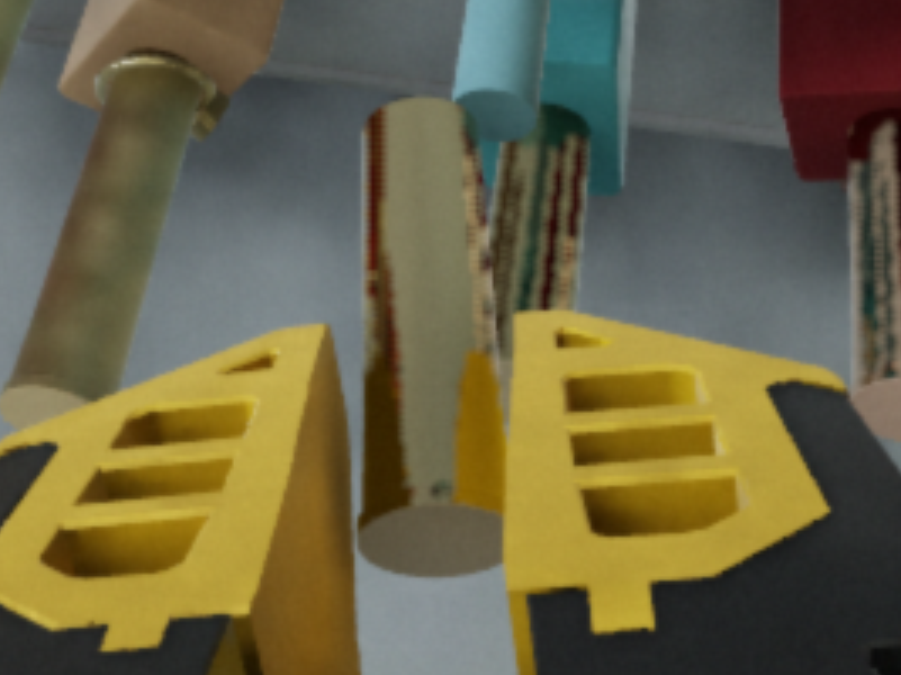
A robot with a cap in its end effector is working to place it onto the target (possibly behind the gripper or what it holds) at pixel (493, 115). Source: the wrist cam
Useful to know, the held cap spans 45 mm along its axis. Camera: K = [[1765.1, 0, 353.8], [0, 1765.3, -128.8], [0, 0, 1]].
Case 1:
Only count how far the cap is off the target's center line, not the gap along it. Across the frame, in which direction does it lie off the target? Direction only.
left
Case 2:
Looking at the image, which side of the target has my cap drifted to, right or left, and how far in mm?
Left, 7 mm
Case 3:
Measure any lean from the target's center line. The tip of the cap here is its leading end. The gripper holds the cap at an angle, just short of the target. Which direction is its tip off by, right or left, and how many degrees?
Left, 10.0 degrees
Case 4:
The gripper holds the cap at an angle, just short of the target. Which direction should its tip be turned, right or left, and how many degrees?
Right, 10.0 degrees
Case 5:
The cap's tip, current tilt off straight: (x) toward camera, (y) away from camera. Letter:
y
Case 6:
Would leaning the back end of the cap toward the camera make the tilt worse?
Yes
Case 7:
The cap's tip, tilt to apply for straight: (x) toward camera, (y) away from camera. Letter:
x
